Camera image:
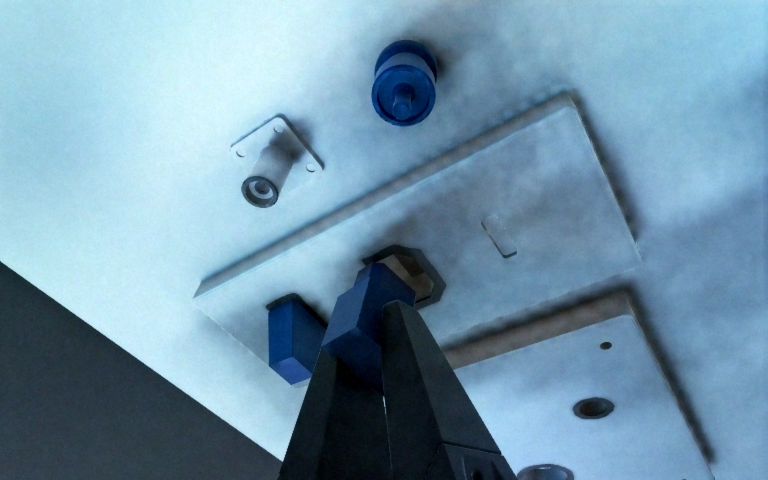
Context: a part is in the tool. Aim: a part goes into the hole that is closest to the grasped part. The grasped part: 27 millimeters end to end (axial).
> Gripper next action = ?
Tilt the part's tail end 5 degrees to the right, pivoting on its leading end. Shift the part 5.0 mm to the right. Then guide it straight in.
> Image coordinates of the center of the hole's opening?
(408, 278)
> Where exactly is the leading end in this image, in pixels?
(389, 284)
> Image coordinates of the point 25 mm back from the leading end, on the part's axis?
(372, 358)
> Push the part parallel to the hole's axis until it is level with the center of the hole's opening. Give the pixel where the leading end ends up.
(390, 275)
